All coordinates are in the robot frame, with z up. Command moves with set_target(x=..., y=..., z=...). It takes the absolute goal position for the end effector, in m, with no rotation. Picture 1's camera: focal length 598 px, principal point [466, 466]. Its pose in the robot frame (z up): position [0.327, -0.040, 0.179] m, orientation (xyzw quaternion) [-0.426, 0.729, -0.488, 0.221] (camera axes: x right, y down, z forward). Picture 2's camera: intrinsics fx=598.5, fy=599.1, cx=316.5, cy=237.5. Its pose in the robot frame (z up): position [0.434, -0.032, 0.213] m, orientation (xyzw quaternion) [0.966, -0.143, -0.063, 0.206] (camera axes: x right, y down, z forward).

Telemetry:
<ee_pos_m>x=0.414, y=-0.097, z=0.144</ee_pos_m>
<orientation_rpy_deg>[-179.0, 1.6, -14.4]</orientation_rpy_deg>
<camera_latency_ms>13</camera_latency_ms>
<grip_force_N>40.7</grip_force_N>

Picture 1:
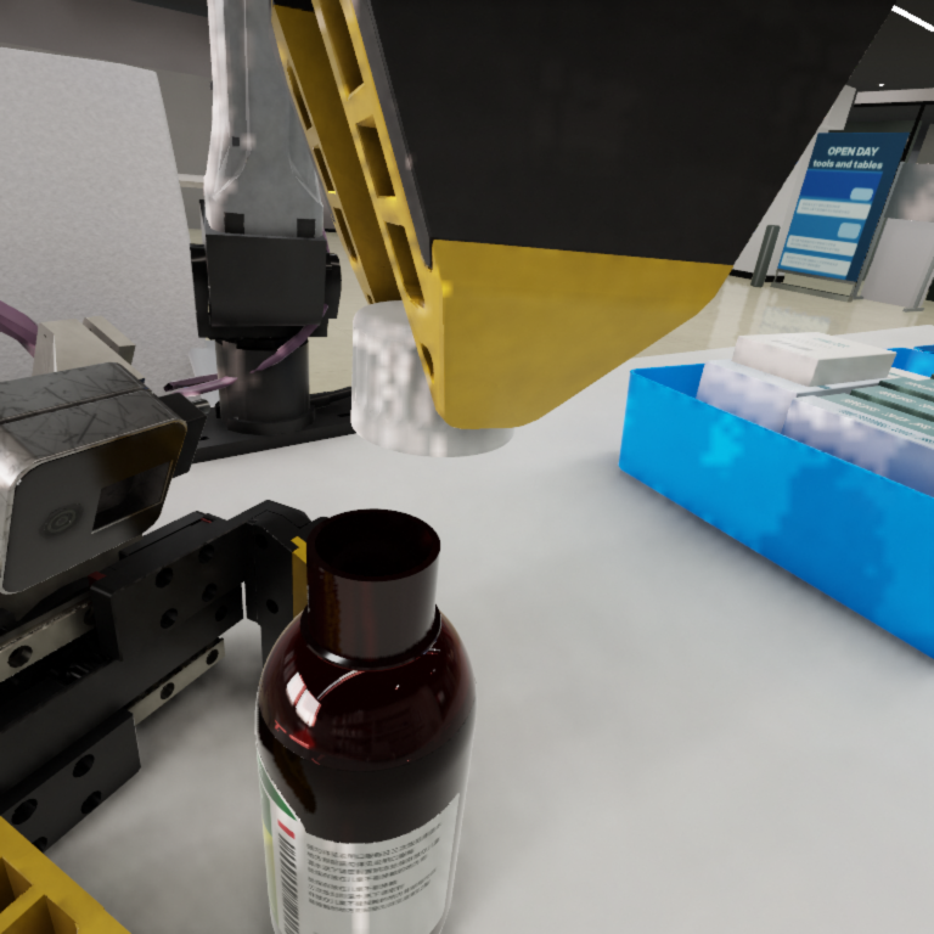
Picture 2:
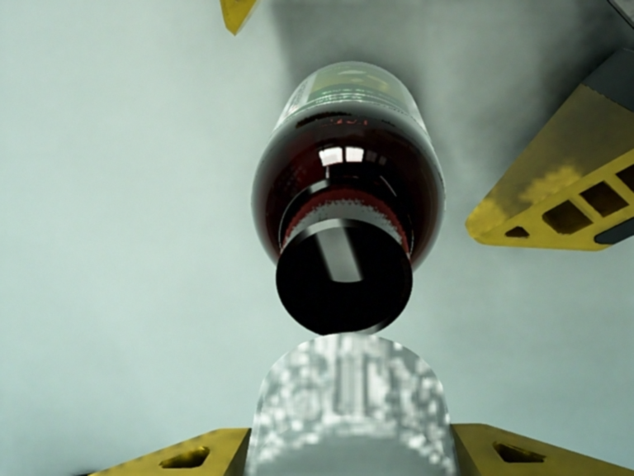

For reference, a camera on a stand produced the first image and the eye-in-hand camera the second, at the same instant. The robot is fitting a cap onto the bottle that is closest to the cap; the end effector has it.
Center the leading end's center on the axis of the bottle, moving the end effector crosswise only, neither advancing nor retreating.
set_target(x=0.415, y=-0.087, z=0.144)
